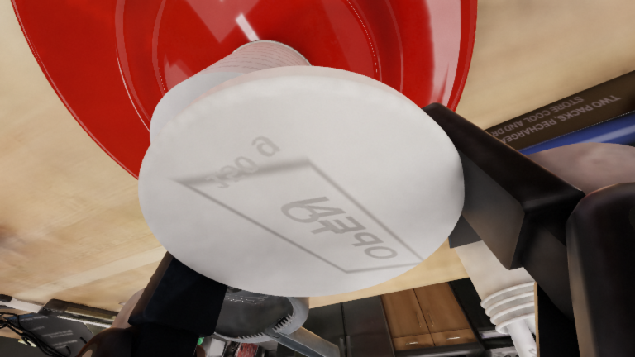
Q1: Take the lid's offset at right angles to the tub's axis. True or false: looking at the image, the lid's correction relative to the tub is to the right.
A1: False

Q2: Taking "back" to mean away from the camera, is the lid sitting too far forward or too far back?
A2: too far forward
